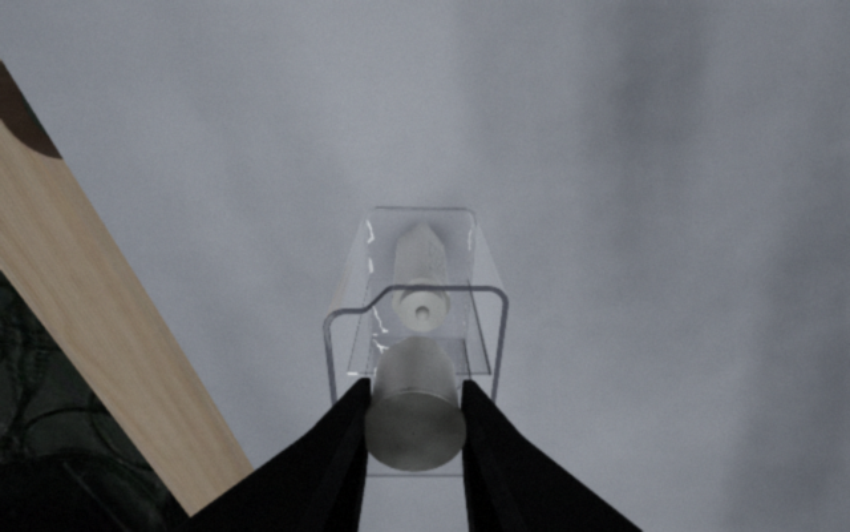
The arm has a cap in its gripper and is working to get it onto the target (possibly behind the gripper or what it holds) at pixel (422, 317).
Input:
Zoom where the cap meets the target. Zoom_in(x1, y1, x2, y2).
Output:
zoom_in(330, 250, 550, 470)
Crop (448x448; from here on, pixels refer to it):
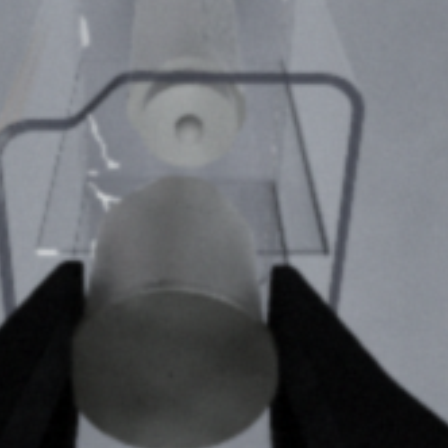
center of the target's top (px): [189, 138]
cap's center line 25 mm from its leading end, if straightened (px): [173, 377]
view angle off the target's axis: 34°
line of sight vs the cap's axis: 37°
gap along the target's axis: 33.1 mm
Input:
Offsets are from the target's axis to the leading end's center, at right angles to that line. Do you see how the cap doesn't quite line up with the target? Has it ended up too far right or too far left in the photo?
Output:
It's ended up too far left.
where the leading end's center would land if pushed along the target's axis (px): [176, 123]
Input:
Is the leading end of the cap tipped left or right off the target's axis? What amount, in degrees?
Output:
0°
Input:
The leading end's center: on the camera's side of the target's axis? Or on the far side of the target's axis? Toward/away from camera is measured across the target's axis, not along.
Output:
camera's side
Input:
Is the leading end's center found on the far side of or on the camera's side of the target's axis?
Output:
camera's side
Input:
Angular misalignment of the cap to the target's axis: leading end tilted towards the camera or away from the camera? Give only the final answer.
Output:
away
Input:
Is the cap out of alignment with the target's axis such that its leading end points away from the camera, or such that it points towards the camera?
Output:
away
